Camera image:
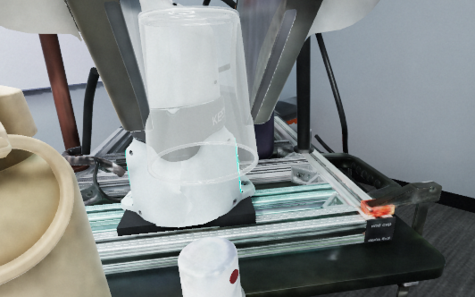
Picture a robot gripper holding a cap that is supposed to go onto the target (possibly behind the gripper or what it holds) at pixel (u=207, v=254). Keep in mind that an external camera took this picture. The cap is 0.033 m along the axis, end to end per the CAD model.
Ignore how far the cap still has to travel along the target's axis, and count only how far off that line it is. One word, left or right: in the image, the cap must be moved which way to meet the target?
left
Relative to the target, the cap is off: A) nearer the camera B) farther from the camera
A
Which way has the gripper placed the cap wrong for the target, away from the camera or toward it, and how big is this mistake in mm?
Toward the camera, 1 mm.
